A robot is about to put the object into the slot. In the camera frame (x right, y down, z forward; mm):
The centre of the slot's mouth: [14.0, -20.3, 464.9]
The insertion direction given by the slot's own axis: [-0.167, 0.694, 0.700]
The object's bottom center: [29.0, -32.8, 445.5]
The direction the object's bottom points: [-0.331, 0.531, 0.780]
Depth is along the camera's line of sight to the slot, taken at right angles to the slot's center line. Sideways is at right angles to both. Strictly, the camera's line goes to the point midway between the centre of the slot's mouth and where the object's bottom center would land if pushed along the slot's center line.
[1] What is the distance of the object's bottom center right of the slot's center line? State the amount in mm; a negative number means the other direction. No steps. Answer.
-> 11.8

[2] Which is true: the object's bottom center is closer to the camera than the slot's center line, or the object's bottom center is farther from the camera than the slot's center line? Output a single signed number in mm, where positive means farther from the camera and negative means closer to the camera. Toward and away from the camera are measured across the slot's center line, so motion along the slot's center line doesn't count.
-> -2.4

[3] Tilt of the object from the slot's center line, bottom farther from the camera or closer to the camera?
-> Farther

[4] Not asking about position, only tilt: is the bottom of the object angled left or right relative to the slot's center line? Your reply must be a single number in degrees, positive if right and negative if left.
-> -12
